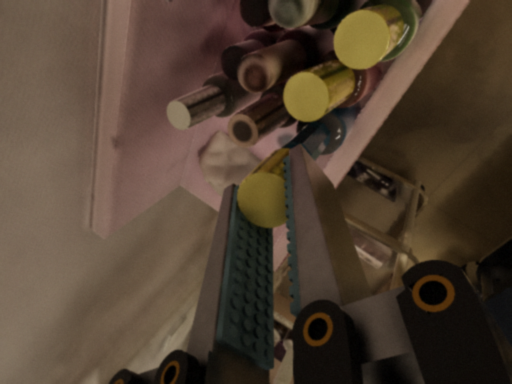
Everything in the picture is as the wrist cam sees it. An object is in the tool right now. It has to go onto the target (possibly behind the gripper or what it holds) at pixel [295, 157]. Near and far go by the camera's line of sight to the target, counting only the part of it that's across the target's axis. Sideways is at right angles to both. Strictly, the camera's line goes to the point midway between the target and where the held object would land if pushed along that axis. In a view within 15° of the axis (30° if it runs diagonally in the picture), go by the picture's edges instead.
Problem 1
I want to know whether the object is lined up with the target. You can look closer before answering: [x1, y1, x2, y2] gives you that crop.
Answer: [190, 90, 340, 240]
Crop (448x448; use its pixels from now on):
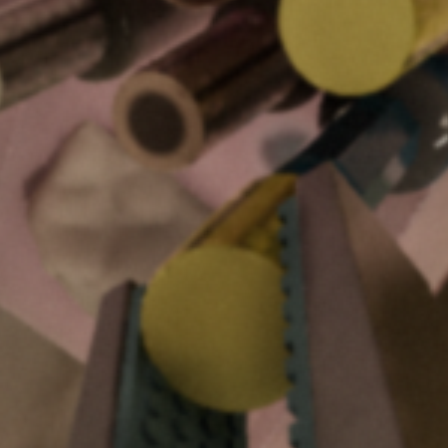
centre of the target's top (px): [315, 201]
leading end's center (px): [287, 244]
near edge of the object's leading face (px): [335, 192]
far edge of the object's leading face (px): [241, 293]
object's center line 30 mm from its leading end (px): [235, 316]
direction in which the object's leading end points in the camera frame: [0.28, -0.33, 0.90]
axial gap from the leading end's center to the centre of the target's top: 17.2 mm
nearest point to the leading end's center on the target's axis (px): [271, 246]
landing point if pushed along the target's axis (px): [329, 198]
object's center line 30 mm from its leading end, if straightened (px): [191, 347]

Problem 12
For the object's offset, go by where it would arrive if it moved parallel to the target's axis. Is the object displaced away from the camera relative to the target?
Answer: No

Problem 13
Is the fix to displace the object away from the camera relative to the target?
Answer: Yes

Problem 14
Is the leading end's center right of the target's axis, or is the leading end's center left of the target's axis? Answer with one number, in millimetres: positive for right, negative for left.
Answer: 1.4

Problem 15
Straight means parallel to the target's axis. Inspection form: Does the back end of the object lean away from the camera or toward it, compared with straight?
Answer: The back end leans 14° toward the camera.
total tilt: 15°
